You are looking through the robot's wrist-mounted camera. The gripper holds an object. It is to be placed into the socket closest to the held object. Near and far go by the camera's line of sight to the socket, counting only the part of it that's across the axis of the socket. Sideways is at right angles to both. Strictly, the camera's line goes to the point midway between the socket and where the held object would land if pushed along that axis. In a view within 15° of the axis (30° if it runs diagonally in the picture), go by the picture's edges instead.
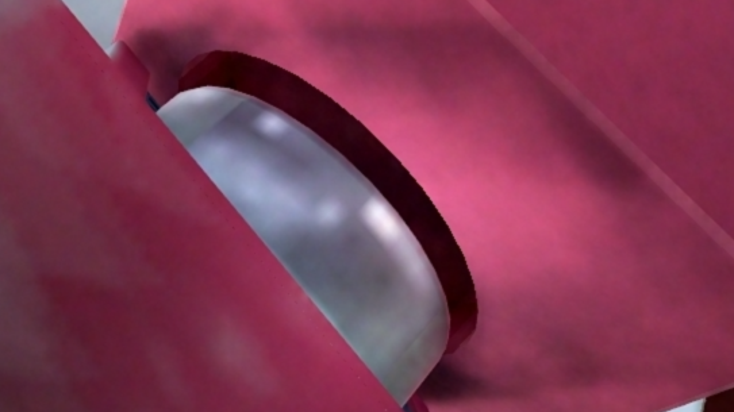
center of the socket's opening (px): (319,209)
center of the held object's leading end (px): (308,224)
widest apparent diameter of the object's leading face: 365 px
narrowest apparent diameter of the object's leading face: 144 px
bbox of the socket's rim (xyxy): [178, 51, 476, 354]
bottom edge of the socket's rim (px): (458,351)
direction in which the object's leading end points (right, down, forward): [0.65, -0.63, 0.42]
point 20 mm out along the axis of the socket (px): (204,321)
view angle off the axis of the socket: 66.0 deg
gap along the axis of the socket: 1 mm
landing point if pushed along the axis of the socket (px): (314,218)

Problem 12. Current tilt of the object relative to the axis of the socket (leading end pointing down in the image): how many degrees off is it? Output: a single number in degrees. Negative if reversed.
-1.0

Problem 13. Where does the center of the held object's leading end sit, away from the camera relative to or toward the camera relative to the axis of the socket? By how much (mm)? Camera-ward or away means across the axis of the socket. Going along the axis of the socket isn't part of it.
3 mm away

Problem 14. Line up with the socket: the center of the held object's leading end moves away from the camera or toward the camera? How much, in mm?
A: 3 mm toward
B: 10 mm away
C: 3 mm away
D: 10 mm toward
A
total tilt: 1.1 deg
